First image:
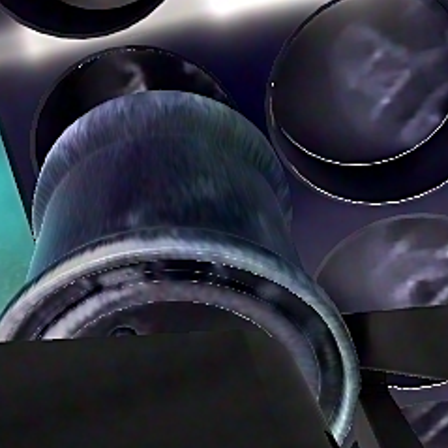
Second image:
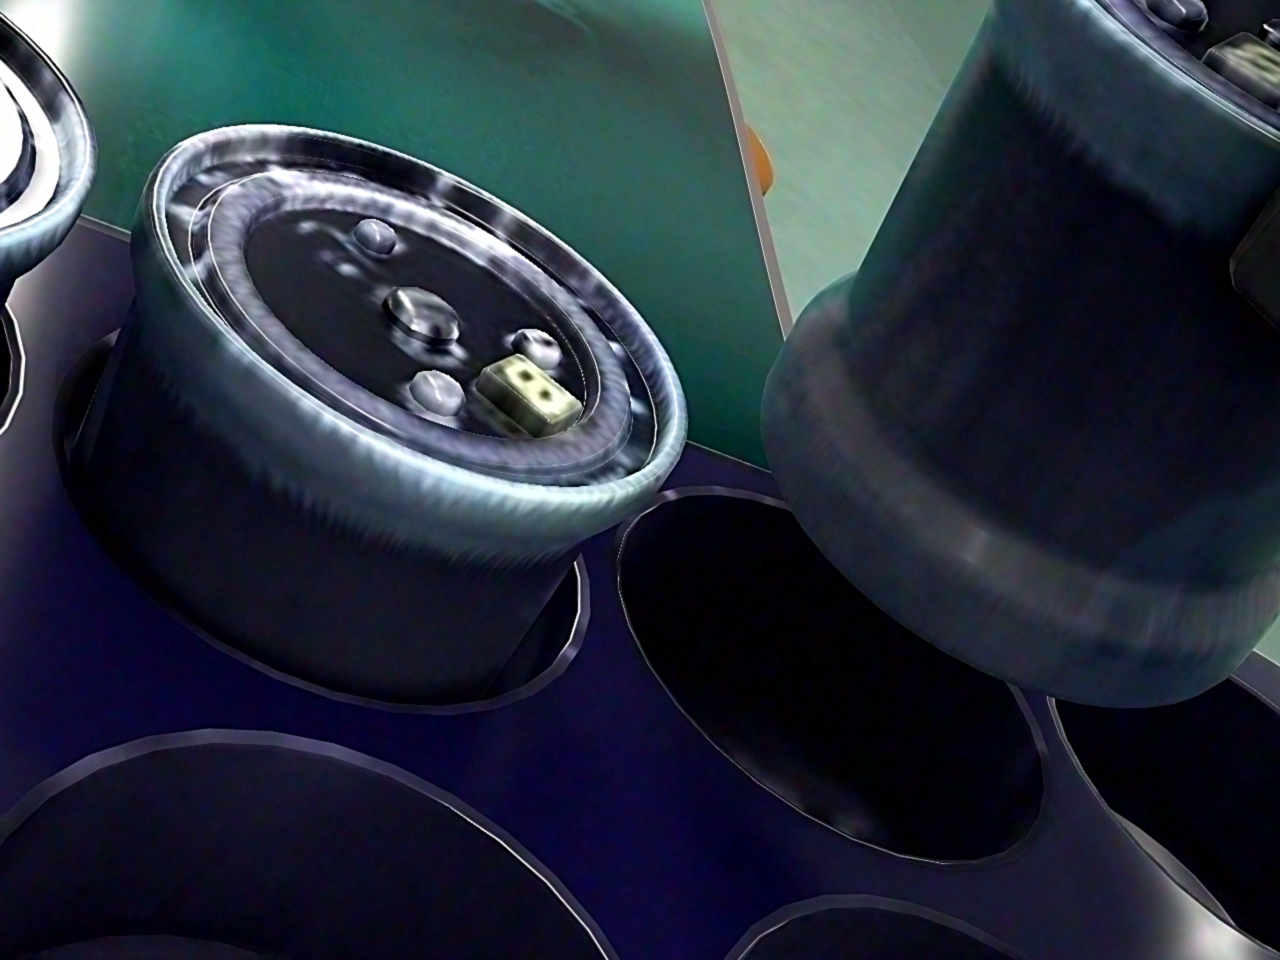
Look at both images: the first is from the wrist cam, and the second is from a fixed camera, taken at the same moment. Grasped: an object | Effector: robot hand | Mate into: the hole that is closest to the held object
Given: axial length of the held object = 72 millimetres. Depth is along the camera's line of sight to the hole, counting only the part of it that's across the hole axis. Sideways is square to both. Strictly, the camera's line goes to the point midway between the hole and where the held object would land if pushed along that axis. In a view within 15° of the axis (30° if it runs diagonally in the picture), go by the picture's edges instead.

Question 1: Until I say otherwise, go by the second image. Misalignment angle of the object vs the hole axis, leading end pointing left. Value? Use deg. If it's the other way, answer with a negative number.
-4

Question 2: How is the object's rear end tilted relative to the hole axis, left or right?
Left

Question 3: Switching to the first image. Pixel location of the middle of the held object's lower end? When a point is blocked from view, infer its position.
[161, 203]

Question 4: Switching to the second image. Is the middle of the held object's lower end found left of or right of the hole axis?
Right

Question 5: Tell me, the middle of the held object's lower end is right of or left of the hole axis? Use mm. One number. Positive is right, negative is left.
5.0

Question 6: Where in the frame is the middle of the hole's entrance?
[835, 663]

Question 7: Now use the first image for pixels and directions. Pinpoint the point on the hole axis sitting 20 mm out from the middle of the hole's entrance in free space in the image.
[128, 173]

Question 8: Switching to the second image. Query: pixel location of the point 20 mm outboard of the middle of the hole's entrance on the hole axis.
[909, 566]

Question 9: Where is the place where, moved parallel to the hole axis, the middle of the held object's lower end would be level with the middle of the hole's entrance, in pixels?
[836, 719]

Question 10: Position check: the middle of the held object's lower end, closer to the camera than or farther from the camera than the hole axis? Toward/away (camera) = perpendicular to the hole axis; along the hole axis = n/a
Closer

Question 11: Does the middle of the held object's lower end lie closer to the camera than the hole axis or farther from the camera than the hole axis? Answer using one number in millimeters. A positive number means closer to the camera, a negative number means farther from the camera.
12.2

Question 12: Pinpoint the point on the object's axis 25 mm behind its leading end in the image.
[1101, 358]

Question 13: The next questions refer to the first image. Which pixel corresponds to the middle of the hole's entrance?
[137, 152]

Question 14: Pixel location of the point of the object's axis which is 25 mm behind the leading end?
[164, 255]

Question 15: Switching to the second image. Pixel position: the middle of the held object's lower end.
[1006, 502]

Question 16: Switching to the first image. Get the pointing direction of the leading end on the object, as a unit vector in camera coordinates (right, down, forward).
[-0.03, -0.45, 0.89]

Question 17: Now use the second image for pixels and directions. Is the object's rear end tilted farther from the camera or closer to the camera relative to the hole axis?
Closer

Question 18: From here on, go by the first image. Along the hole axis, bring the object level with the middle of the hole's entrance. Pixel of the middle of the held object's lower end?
[175, 153]

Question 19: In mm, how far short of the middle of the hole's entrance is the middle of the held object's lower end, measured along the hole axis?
41.9 mm

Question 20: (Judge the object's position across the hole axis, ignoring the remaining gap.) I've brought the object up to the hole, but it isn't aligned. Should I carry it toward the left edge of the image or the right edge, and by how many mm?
The left edge, 12.5 mm

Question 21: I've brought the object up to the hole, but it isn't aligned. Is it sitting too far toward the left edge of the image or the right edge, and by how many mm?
The right edge, 12.5 mm
